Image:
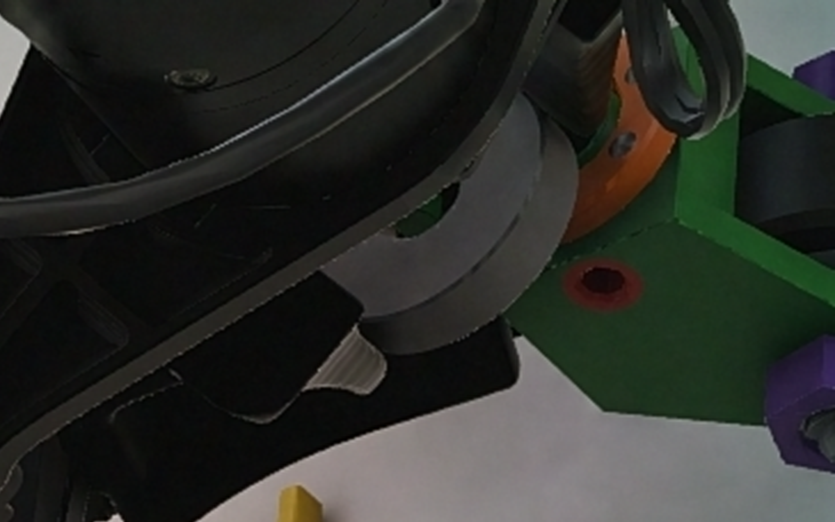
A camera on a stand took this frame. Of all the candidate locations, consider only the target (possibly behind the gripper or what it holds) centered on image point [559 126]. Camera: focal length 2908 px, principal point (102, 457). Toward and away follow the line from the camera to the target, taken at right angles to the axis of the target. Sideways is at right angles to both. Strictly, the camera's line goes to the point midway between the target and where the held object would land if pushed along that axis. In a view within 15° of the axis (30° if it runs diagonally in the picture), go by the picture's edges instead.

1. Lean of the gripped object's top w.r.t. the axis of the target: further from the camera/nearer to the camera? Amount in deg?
3° nearer

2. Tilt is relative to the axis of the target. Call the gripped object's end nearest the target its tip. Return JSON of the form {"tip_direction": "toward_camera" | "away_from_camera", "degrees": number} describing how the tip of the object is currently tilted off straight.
{"tip_direction": "away_from_camera", "degrees": 3}

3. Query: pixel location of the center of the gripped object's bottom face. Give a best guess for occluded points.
(456, 233)

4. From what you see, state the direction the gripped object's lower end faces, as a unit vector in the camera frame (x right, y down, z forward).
[0.64, 0.52, 0.57]

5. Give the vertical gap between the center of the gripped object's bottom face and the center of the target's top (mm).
4.4

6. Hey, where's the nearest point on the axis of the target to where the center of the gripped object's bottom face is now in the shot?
(543, 110)

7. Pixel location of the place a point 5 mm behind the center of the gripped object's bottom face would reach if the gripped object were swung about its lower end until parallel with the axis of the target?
(438, 215)

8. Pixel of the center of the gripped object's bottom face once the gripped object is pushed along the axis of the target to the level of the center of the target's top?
(472, 249)
